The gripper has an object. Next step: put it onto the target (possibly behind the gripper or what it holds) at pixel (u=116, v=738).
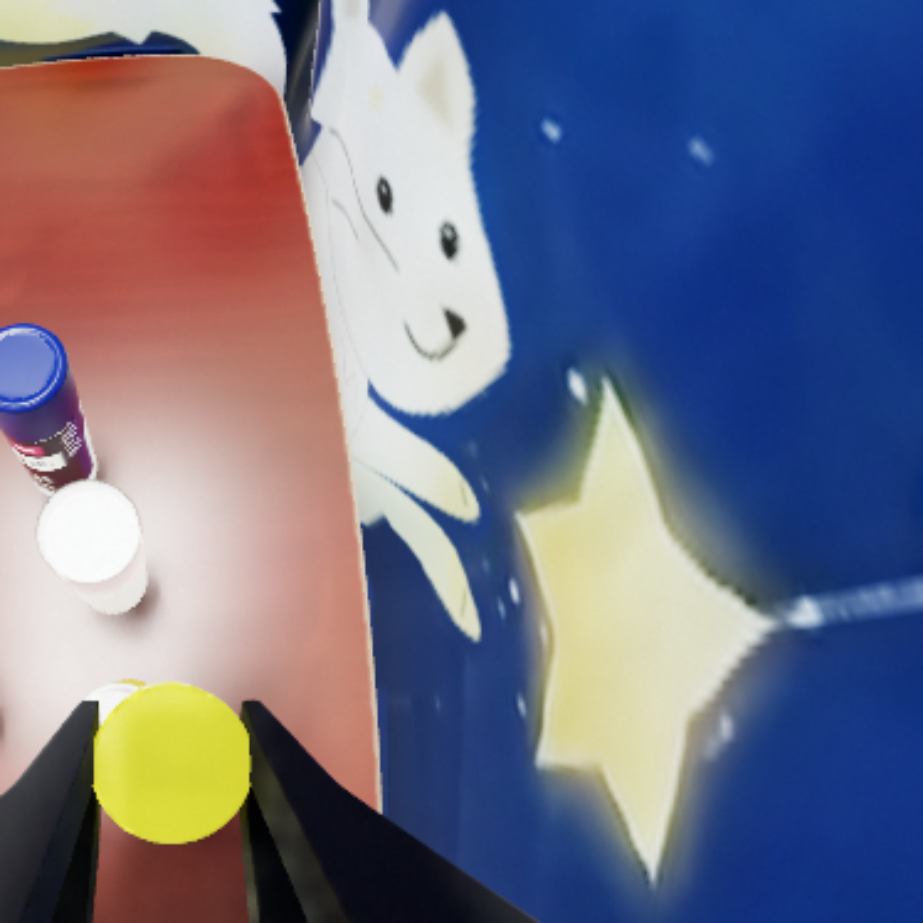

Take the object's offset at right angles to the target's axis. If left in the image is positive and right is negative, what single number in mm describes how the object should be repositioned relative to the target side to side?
+11.7 mm

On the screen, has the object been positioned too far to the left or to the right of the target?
It has been positioned too far to the right.

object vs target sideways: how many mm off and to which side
11.7 mm, right

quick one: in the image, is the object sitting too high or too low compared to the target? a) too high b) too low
a

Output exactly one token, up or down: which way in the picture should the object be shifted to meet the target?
down

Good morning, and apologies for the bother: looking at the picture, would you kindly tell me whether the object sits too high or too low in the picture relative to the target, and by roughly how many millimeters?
Too high, by 1.7 mm
